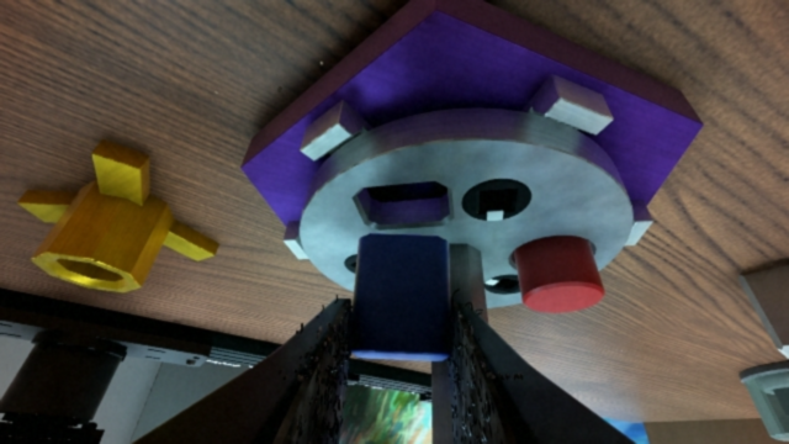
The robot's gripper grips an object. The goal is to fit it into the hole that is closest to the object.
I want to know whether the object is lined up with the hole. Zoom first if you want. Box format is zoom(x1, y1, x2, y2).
zoom(240, 160, 520, 440)
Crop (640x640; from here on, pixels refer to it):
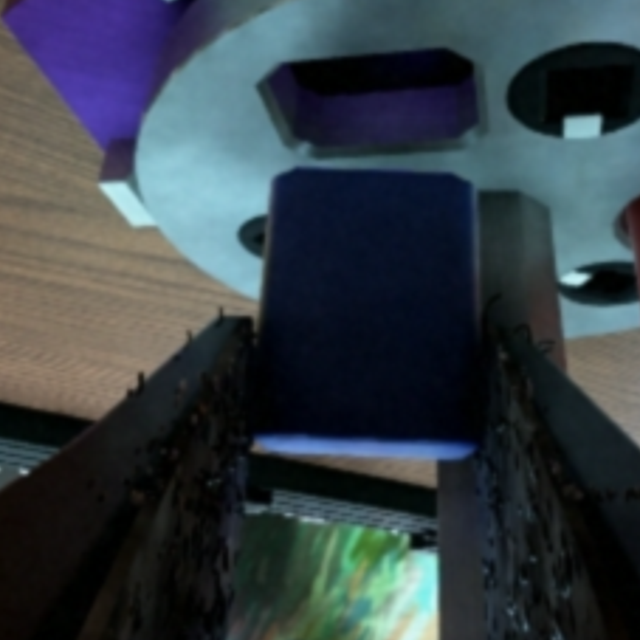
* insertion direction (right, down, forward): [0.05, -0.83, 0.56]
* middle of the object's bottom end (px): [372, 194]
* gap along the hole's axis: 10.2 mm

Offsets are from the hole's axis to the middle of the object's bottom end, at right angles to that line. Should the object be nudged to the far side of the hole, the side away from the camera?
No

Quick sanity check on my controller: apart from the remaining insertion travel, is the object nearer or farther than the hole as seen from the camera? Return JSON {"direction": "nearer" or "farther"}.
{"direction": "farther"}

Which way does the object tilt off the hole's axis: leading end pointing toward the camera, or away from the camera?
toward
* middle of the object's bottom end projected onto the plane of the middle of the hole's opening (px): [375, 132]
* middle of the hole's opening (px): [375, 109]

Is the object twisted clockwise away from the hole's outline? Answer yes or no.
Yes

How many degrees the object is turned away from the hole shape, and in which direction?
11.3° clockwise
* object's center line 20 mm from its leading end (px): [368, 345]
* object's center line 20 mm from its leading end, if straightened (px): [366, 338]
